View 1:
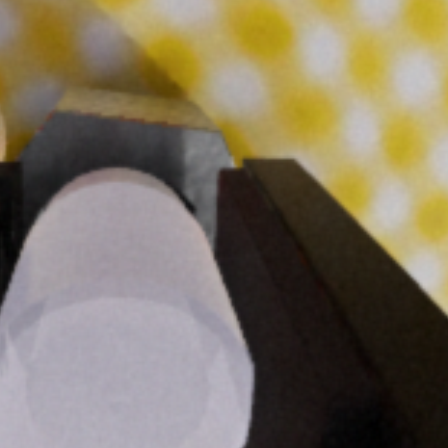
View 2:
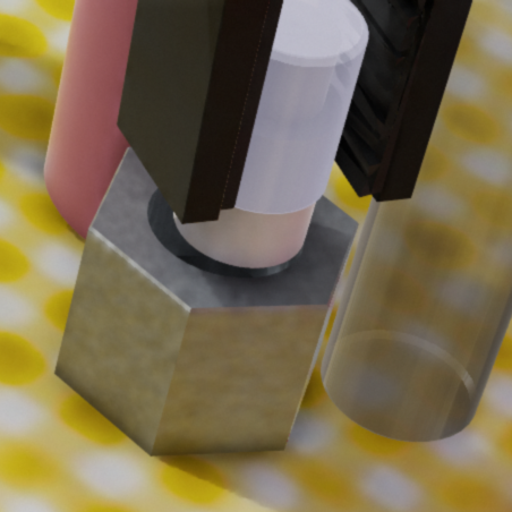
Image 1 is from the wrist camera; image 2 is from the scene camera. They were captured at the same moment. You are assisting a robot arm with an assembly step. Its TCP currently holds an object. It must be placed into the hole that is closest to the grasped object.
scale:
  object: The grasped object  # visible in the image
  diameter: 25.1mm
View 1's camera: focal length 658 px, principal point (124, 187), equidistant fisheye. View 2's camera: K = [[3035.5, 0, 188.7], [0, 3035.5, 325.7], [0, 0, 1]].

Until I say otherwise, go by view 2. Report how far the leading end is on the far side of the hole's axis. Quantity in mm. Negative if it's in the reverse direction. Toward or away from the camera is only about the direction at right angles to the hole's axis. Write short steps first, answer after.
View 2: leading end at (239, 222), hole at (226, 224)
View 1: leading end at (116, 244), hole at (119, 258)
Let g be the gap along the axis, d the offset away from view 2's camera, and s the offset to the right in view 2
s ≈ 2.1 mm
In view 2 it looks 0.8 mm out along the axis: 0.78 g + 0.62 d = 0.8
In view 1 it looks -0.4 mm across the axis (right is positive): -0.55 d - 0.84 s = -0.4
Solving: g = 3.0 mm, d = -2.5 mm
=> -2.5
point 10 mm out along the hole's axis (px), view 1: (119, 283)
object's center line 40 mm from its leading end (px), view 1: (117, 385)
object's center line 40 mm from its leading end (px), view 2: (290, 39)
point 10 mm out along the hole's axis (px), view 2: (238, 179)
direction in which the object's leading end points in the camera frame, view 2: [-0.20, 0.73, 0.66]
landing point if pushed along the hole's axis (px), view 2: (235, 236)
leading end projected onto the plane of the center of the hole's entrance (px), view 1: (116, 238)
